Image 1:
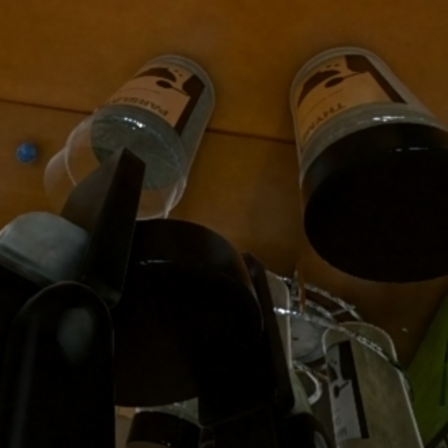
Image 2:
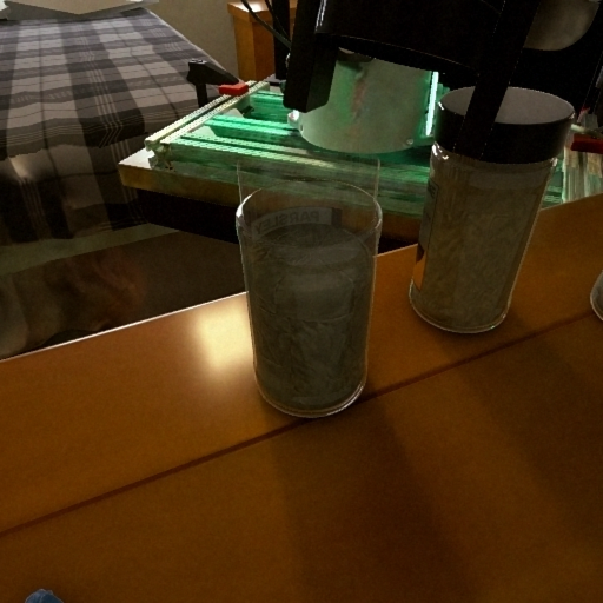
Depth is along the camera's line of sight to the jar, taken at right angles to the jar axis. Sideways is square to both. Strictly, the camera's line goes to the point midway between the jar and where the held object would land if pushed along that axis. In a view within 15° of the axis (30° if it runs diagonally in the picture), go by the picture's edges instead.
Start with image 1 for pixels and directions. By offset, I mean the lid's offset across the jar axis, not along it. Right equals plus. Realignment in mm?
-24 mm
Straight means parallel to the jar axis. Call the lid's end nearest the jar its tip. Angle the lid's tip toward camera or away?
toward
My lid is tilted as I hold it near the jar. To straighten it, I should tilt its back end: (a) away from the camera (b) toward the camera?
a
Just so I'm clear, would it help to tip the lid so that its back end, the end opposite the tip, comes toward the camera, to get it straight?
No
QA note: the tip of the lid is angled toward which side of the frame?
Left
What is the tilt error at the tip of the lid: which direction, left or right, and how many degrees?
Left, 14°
